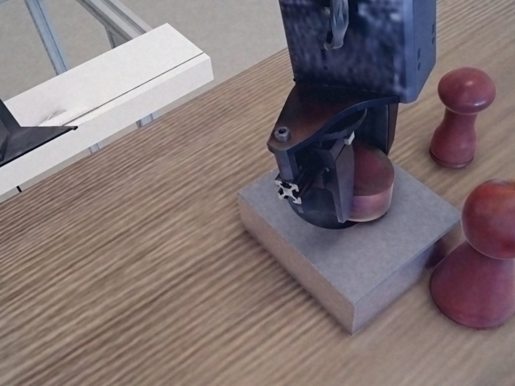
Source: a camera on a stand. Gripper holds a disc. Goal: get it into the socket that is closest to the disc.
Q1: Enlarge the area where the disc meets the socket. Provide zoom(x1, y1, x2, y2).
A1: zoom(230, 120, 460, 350)
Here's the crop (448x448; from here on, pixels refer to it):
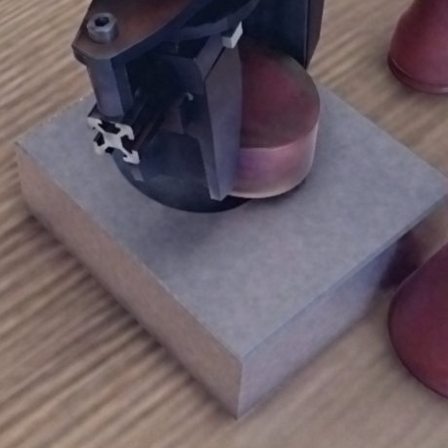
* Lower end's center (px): x=235, y=139
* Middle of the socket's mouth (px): x=188, y=146
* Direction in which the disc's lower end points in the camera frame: [0.07, 0.65, 0.75]
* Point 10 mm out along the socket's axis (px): x=188, y=120
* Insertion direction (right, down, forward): [0.08, 0.64, 0.77]
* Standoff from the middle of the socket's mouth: 1.7 mm
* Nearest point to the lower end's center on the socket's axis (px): x=188, y=142
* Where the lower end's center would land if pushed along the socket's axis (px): x=235, y=143
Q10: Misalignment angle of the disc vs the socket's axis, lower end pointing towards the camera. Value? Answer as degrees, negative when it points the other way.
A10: 1.1
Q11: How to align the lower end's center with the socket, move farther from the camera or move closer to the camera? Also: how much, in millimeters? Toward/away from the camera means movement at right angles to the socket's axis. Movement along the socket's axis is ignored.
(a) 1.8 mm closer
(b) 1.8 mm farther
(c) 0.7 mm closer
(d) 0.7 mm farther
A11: a
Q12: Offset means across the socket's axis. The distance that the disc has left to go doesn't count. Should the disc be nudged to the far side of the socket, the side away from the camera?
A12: No
